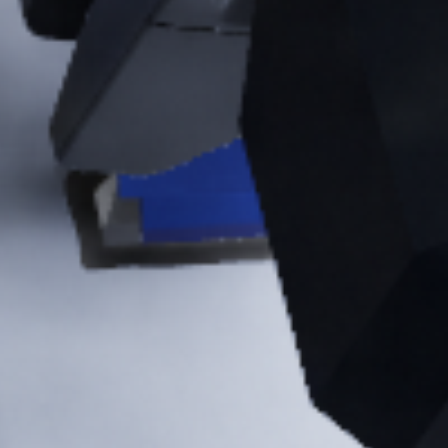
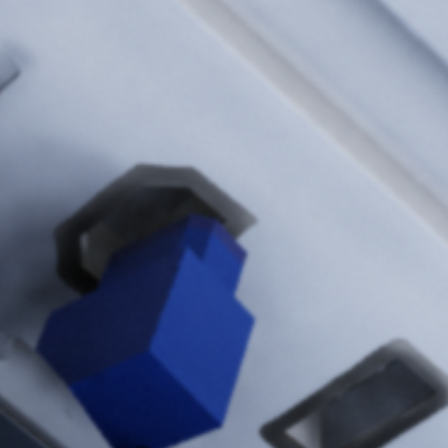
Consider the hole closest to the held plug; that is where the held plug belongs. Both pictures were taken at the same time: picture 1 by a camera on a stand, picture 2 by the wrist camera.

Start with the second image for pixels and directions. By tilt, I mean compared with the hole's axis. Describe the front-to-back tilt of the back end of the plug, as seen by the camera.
Leaning away from the camera

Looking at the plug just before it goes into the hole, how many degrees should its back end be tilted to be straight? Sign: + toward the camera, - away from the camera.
+5.8°
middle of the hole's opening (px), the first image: (190, 197)
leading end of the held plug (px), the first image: (225, 204)
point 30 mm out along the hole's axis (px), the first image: (244, 13)
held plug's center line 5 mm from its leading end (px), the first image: (225, 173)
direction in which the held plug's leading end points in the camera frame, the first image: [-0.01, 0.65, 0.76]
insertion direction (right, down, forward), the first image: [-0.18, 0.63, 0.76]
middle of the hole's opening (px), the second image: (142, 237)
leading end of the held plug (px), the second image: (172, 256)
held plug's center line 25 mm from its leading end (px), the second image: (116, 410)
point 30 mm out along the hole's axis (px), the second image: (112, 409)
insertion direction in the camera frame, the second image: [0.14, -0.56, 0.82]
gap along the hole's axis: 2.9 mm
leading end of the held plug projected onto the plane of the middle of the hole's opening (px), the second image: (174, 241)
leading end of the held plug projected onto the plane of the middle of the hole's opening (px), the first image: (220, 221)
